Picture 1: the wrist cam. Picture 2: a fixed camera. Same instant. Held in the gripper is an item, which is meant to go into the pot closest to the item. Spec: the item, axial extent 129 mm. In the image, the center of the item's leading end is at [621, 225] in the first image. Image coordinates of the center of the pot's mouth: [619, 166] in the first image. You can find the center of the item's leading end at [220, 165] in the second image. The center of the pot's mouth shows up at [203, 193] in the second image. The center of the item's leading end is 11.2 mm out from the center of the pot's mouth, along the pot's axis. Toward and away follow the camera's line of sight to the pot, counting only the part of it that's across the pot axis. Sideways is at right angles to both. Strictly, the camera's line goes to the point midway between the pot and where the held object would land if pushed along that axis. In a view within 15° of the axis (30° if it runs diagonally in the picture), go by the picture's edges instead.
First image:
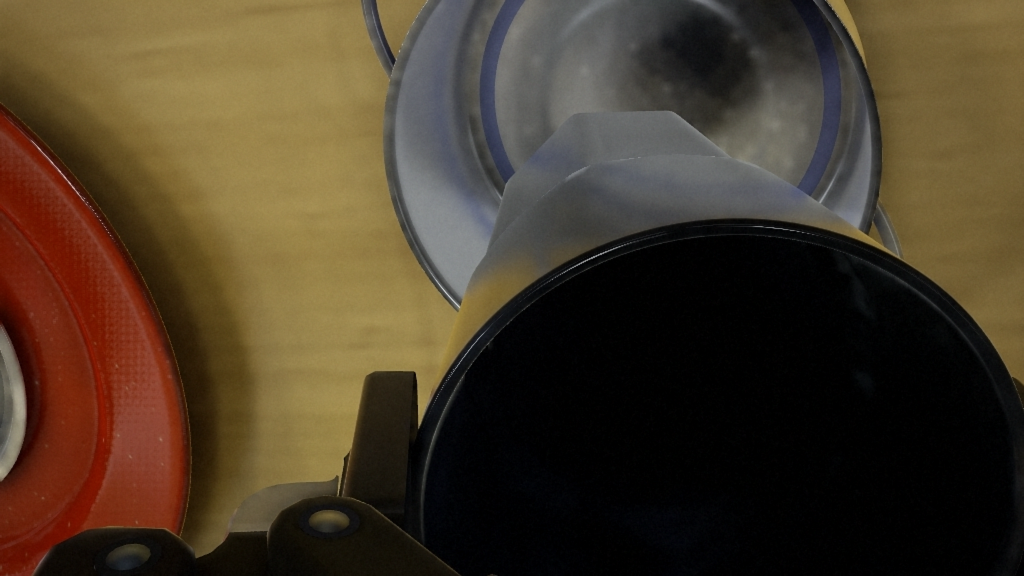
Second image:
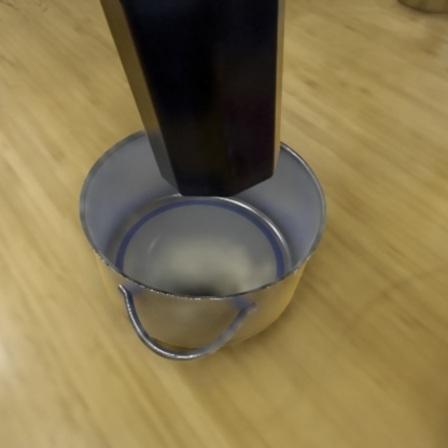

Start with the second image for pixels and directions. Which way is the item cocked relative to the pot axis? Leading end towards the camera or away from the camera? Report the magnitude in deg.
Towards, 10°

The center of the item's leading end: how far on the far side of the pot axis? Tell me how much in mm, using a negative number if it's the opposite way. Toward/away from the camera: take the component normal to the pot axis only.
8

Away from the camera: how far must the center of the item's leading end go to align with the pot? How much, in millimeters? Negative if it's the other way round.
-8

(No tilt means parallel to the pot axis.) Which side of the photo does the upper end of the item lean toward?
The left.

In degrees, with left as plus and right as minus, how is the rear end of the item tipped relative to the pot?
+12°

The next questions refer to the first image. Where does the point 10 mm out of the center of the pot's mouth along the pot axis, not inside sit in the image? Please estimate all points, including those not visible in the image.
[612, 179]

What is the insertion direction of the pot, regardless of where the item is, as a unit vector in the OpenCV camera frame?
[0.25, -0.39, 0.88]

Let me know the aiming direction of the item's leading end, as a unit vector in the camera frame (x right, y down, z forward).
[0.00, -0.33, 0.94]

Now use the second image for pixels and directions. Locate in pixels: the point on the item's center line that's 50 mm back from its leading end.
[203, 49]

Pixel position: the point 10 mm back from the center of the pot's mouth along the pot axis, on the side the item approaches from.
[203, 177]

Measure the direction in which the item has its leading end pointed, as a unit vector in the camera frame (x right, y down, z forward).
[0.17, 0.72, 0.68]

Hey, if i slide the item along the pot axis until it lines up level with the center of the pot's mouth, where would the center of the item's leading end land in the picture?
[218, 182]

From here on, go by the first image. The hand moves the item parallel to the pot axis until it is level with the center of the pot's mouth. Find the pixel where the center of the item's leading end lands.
[629, 208]
